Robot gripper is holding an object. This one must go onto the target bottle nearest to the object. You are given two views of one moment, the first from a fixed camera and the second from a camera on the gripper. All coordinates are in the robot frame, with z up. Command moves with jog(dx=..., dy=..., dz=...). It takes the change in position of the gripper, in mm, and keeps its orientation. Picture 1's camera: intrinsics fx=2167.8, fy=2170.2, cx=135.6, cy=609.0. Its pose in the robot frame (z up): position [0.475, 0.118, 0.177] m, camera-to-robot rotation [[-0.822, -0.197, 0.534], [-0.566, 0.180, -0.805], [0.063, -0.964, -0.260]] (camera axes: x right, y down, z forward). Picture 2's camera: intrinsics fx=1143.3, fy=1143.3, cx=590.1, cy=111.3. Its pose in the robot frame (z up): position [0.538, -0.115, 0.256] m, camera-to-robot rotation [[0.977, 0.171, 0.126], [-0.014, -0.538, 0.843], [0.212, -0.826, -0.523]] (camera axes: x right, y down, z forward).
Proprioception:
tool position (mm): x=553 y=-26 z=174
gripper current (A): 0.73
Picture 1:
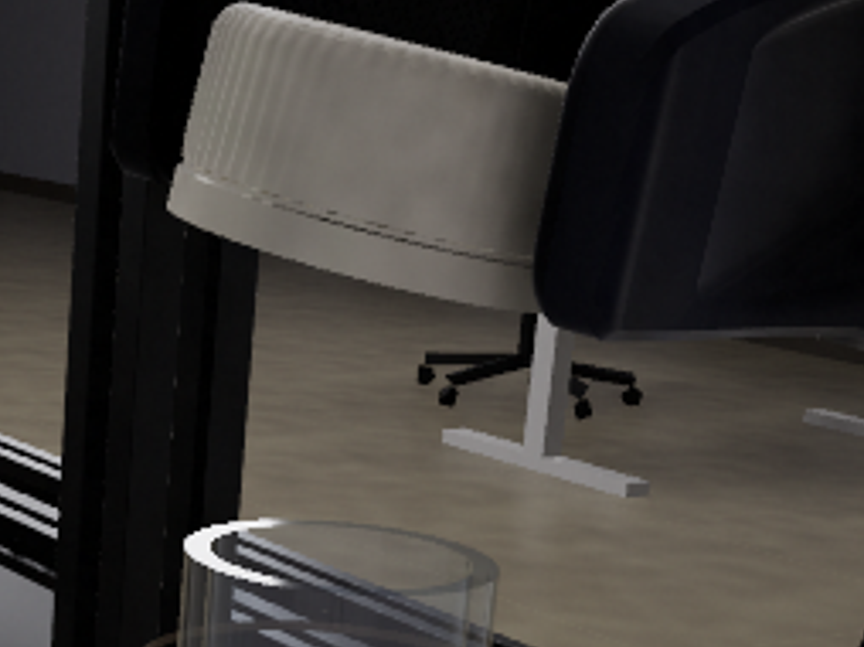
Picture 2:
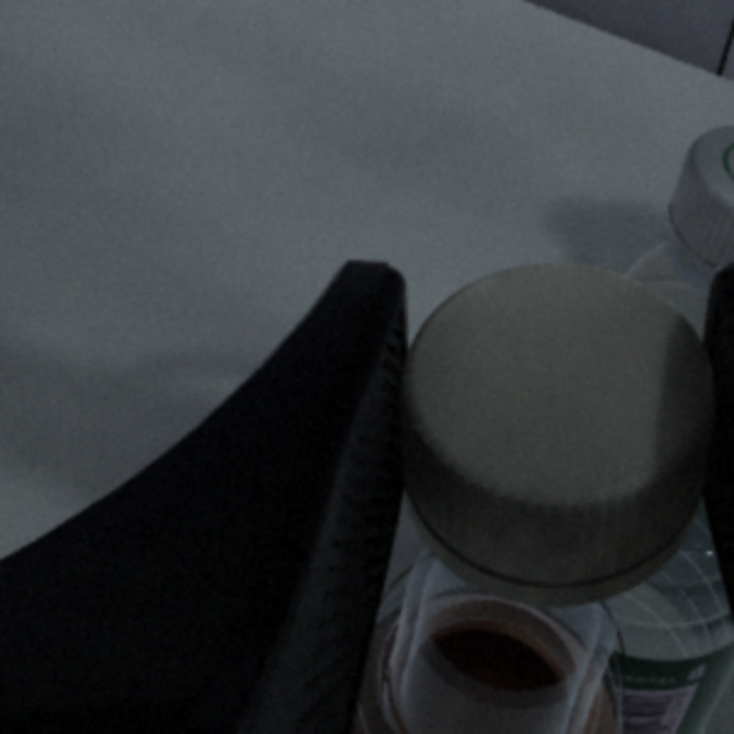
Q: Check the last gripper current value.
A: 0.73 A

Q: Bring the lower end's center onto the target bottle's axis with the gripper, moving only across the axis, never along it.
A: jog(dx=0, dy=0, dz=0)
